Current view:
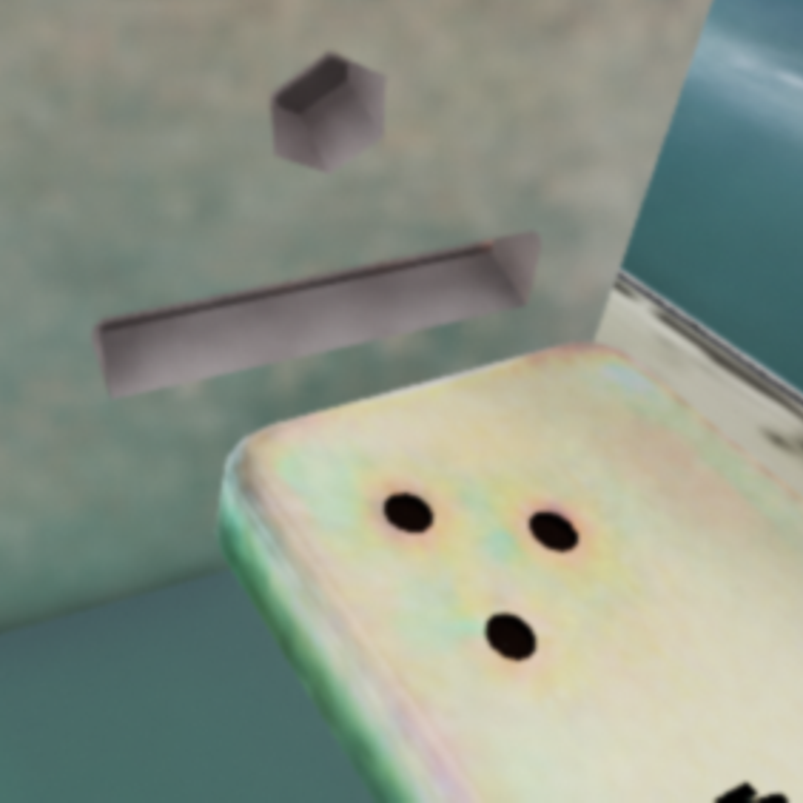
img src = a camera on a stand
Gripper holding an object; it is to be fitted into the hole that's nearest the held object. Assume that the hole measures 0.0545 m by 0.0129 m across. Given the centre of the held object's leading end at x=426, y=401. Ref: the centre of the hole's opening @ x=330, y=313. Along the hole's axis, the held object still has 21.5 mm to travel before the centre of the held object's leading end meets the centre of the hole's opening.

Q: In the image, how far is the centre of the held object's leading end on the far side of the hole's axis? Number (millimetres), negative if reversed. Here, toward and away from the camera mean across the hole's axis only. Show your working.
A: Leading end at x=426, y=401, hole at x=330, y=313
Gap along the axis ≈ 21.5 mm
Pushed straight in, it lands at x=358, y=263
Its miss has a component of 33.7 px toward the camera
Scale that way ≈ 6.04 px/mm
Offset = 33.7 / 6.04 = 5.6 mm
So: -5.6
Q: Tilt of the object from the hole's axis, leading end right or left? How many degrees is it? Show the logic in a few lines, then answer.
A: Leading end at x=426, y=401
30 mm back along its center line: x=655, y=646
If it were straight, that would be at x=571, y=692
The difference has a component of 98.3 px right
At about 13.08 px/mm, that's 98.3 / 13.08 = 7.5 mm
Its back end leans asin(7.5 / 30) = 14° that way, so its leading end points left
So: left, 14°
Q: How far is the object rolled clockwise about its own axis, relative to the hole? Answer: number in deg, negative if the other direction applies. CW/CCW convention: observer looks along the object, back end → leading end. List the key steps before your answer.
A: Across its leading end, its midline runs from x=218, y=462 to x=578, y=356
Matched to the hole, that would run from x=218, y=506 to x=595, y=316
So it's rolled about 15° clockwise
So: 15
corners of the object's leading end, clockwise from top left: x=224, y=428, x=592, y=329, x=565, y=383, x=213, y=494
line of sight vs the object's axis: 60°
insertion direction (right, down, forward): [-0.32, -0.73, 0.61]
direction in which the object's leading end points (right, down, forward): [-0.55, -0.63, 0.55]
